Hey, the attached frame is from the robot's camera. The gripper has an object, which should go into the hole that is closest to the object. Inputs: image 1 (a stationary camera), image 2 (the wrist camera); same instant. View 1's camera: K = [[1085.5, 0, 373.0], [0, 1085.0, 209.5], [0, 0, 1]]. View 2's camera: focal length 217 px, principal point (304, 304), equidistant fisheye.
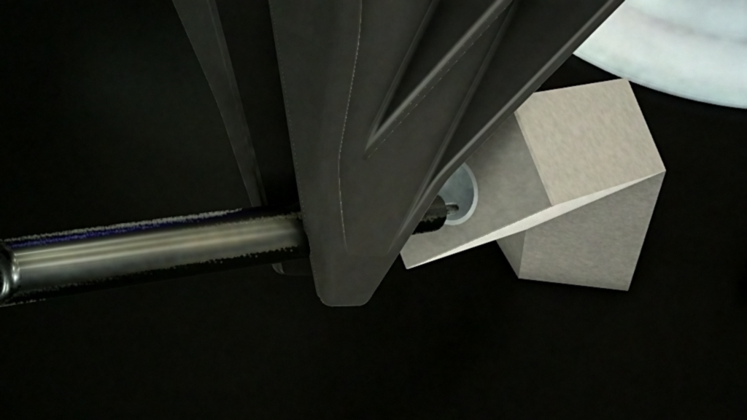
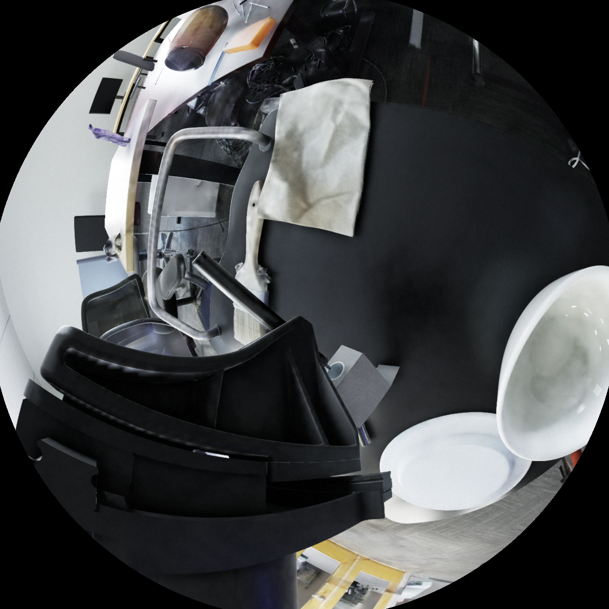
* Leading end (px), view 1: (456, 207)
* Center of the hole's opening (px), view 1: (448, 190)
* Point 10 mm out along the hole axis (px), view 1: (418, 197)
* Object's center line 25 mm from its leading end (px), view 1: (381, 218)
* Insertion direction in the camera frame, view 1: [0.64, -0.17, 0.75]
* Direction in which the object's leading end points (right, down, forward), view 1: [0.62, -0.08, 0.78]
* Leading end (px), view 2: (331, 368)
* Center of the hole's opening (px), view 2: (335, 370)
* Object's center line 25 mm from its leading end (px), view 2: (307, 350)
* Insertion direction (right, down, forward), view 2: [0.62, 0.67, 0.40]
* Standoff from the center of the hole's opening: 0.3 mm
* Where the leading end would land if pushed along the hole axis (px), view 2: (331, 369)
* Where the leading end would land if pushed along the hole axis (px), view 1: (457, 207)

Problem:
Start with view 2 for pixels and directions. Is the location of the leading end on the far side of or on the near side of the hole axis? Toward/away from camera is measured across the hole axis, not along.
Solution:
Far side

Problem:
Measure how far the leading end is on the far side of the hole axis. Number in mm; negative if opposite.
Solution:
3.9

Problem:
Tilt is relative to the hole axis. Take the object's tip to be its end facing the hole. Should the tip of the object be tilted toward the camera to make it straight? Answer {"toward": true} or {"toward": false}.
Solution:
{"toward": true}

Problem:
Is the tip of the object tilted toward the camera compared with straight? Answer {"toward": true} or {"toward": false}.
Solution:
{"toward": false}

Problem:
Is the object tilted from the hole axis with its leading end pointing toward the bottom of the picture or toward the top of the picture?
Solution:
Up

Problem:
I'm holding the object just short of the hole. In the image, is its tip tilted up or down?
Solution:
Up

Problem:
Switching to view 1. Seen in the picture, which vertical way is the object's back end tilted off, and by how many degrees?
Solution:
Up, 4°

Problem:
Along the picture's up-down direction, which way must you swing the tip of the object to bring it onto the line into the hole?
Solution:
Upward
